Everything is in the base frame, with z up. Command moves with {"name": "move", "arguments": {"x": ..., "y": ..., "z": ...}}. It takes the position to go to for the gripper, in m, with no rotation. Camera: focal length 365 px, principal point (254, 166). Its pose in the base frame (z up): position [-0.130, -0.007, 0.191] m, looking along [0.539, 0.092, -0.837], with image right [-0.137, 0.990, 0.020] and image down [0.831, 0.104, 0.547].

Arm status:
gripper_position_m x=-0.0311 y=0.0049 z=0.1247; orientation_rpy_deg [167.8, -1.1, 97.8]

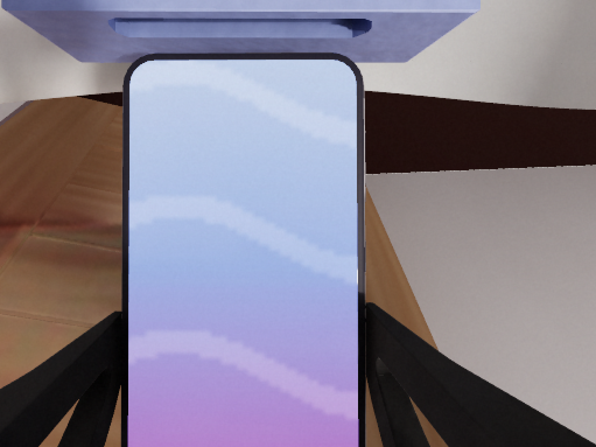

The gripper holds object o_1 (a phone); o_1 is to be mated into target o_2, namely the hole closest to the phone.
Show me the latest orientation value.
[167.8, -1.1, 97.8]
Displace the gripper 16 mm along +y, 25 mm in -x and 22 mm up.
{"name": "move", "arguments": {"x": -0.0561, "y": 0.0209, "z": 0.1467}}
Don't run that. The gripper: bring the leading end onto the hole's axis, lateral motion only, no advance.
{"name": "move", "arguments": {"x": -0.0319, "y": 0.0043, "z": 0.1259}}
